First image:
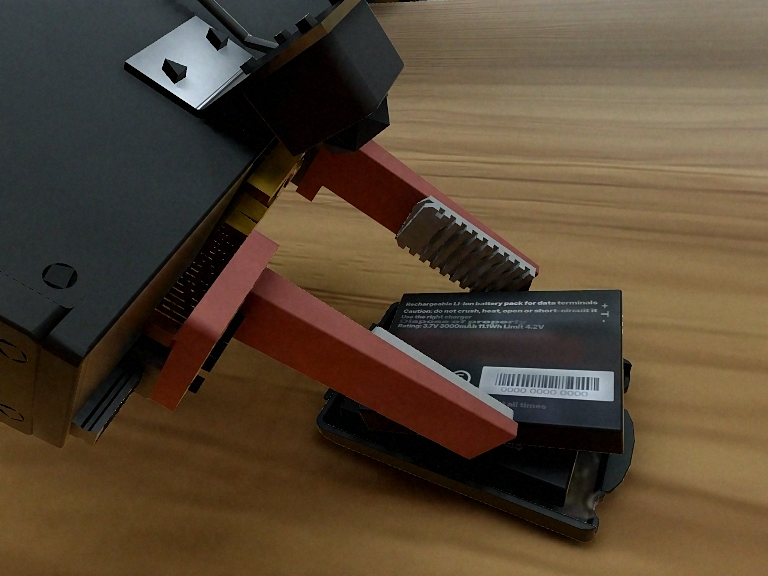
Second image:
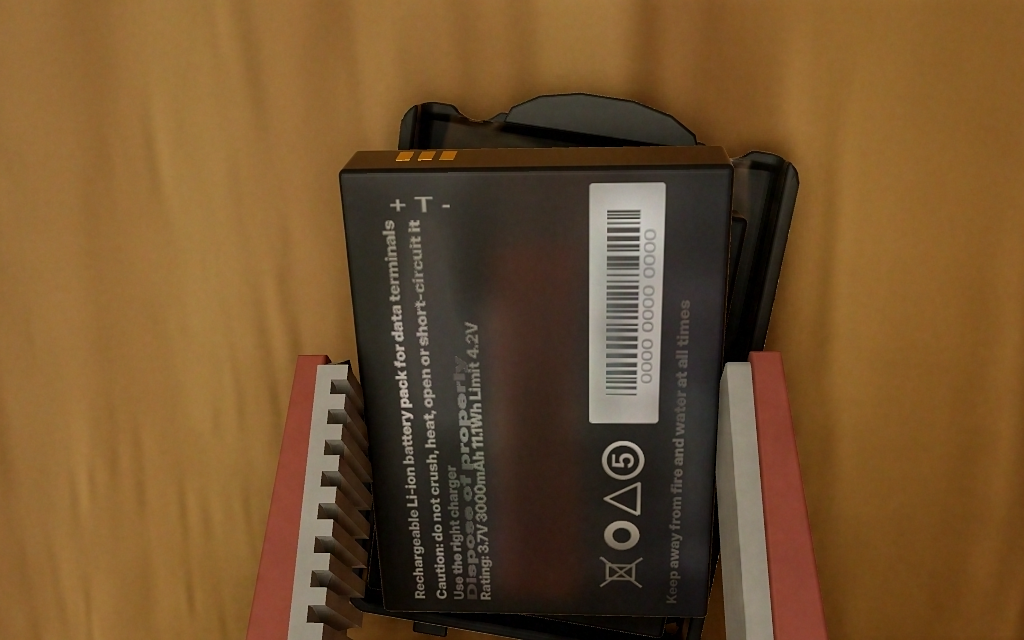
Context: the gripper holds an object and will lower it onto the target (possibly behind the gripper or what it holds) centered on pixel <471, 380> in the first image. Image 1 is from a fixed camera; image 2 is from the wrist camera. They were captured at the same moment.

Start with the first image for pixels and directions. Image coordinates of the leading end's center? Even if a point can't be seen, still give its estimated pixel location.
(497, 371)

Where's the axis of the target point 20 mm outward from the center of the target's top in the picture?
(470, 337)

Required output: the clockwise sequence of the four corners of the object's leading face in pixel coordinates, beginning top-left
(410, 313), (623, 313), (624, 456), (367, 430)

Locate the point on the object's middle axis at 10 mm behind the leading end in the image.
(491, 349)

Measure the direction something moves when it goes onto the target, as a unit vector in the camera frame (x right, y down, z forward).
[0.13, 0.73, 0.67]

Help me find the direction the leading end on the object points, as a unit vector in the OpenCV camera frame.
[0.30, 0.74, 0.61]

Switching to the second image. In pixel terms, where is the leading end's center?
(542, 380)

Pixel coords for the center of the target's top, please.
(545, 416)

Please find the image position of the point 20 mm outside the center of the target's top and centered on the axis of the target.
(538, 465)

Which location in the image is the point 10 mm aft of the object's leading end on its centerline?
(539, 414)

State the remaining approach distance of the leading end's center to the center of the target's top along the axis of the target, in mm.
6.4 mm

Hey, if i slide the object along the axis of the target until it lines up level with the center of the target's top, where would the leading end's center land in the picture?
(544, 367)

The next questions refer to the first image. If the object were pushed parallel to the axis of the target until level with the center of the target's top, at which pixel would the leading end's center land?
(496, 384)

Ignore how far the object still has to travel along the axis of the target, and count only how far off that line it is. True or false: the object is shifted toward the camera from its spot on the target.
True

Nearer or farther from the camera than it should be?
nearer

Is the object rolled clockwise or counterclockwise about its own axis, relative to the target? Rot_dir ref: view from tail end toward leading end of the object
counterclockwise

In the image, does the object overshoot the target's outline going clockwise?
No.

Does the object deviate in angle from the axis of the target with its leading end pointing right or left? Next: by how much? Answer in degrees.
right, 10.3 degrees

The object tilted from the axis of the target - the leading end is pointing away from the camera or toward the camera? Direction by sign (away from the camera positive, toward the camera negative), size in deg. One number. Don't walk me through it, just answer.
-1.4

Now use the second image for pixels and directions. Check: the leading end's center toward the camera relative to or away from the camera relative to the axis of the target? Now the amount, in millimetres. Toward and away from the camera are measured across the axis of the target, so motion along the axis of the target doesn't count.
toward, 7.7 mm
